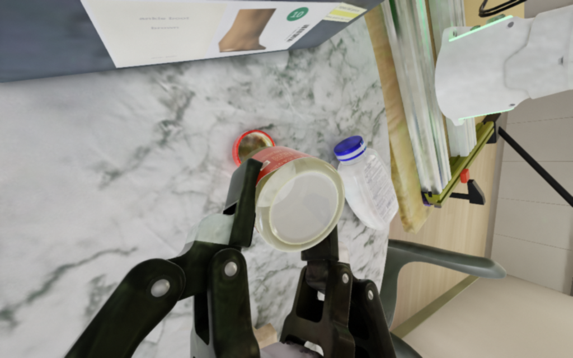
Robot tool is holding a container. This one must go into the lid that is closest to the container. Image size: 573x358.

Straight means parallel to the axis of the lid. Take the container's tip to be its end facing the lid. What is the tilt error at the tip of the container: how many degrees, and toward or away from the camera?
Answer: 6° away from the camera

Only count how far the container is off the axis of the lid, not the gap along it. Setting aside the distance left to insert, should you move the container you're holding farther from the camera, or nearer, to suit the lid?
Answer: Farther

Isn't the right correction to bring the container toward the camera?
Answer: No

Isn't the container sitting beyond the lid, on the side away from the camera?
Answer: No

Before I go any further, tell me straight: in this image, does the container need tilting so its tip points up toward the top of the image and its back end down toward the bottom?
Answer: No

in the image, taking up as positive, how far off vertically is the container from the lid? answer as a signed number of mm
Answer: -19.7 mm

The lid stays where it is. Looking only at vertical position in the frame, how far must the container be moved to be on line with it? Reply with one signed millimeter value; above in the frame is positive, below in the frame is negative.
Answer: +19.7 mm
